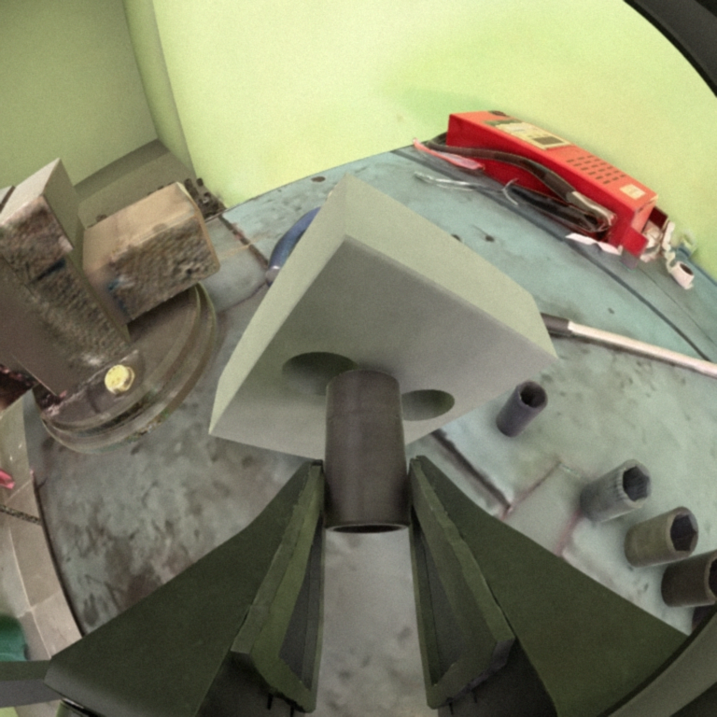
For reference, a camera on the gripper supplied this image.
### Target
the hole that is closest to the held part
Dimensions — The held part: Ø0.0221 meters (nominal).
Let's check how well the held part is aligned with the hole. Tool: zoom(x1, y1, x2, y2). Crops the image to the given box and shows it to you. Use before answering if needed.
zoom(240, 300, 490, 550)
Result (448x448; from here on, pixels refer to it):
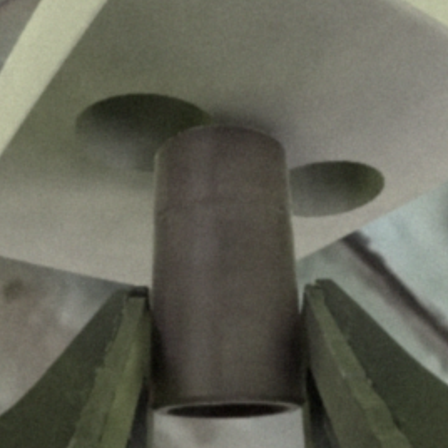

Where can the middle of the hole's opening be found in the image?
x=146, y=136

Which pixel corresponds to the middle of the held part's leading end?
x=220, y=156

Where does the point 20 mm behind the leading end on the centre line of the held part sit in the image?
x=224, y=267

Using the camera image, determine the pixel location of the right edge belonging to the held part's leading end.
x=285, y=156

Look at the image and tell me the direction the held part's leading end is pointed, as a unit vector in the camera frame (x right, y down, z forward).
[-0.02, -0.82, 0.58]

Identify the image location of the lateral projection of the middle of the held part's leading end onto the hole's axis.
x=145, y=142

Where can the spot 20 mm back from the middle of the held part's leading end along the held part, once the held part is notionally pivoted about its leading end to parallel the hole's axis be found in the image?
x=224, y=267

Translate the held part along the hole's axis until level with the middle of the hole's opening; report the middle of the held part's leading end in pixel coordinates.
x=220, y=150

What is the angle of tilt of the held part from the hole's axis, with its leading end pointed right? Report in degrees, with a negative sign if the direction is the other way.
0

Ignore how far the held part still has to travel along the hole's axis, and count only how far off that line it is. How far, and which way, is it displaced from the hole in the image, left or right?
12.5 mm right

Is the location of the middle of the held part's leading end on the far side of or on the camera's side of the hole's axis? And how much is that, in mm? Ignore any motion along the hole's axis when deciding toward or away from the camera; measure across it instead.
4.3 mm to the far side

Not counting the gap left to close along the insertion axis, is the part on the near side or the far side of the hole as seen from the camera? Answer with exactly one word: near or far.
far
